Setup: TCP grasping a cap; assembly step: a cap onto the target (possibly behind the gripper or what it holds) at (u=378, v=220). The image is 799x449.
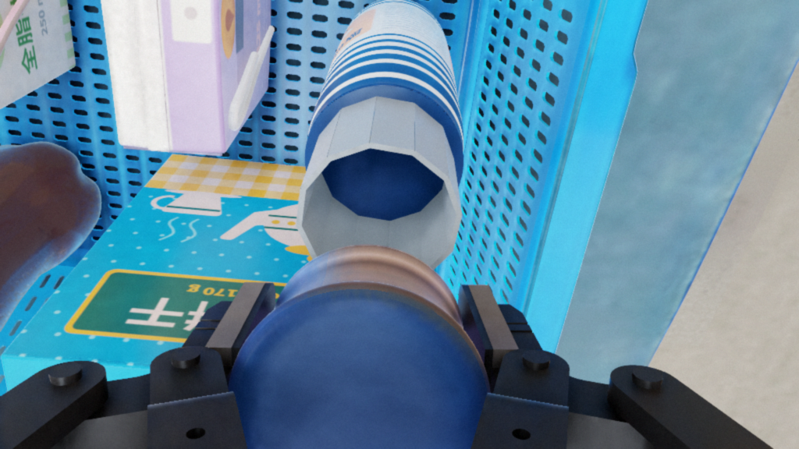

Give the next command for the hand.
Swing the cap's tail end 17° away from the camera, pivoting on its leading end. Move the cap 25 mm towards the camera. Then guide it straight on.
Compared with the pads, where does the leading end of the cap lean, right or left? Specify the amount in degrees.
2° right
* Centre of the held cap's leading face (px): [367, 337]
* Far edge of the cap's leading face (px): [358, 425]
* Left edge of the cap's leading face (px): [270, 329]
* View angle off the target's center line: 29°
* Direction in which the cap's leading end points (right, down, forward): [-0.01, -0.21, 0.98]
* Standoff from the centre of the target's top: 15 mm
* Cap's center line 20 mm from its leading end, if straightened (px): [361, 397]
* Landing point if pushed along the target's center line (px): [370, 302]
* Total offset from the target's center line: 25 mm
